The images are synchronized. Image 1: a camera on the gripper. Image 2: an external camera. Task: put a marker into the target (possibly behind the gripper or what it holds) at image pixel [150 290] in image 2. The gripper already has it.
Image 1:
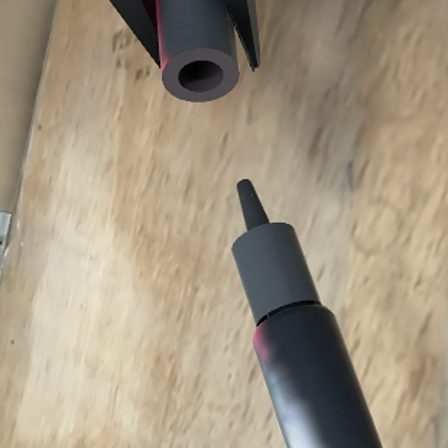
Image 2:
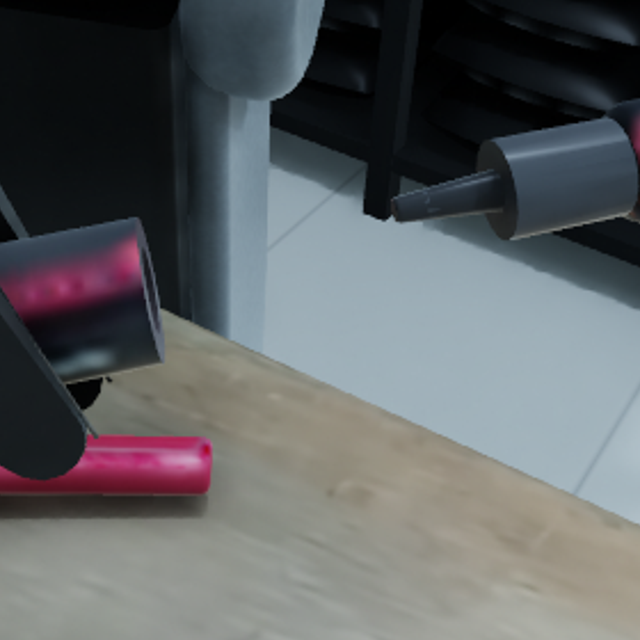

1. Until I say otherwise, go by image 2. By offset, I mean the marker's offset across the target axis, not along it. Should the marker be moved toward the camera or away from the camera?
toward the camera
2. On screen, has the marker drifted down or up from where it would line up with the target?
Up
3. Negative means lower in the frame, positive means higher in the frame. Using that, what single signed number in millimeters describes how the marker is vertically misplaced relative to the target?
+3.2 mm
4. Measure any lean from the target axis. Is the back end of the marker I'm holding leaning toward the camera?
No.
